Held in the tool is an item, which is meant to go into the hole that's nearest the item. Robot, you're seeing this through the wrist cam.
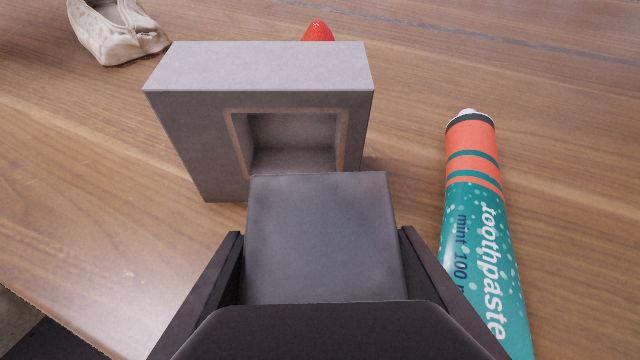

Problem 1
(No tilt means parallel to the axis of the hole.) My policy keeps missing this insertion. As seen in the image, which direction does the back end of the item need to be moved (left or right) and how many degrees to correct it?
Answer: Left, 2 degrees
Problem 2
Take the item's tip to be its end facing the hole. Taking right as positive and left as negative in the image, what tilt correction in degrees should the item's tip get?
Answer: 2°
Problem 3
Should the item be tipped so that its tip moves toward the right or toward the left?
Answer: Its tip should move toward the right.
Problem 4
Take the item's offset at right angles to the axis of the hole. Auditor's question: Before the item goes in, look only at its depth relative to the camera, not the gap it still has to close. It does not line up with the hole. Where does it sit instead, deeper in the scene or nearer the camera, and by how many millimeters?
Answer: Nearer the camera, 6.3 mm
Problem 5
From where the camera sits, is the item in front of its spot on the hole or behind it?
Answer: in front
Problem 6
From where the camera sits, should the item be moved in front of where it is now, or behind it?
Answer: behind
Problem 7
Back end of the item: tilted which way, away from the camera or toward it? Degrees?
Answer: Away from the camera, 10°
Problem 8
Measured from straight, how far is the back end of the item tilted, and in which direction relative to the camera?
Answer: 10°, away from the camera
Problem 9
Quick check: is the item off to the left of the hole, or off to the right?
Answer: It's off to the right.
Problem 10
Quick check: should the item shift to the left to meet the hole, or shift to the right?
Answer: It should shift to the left.
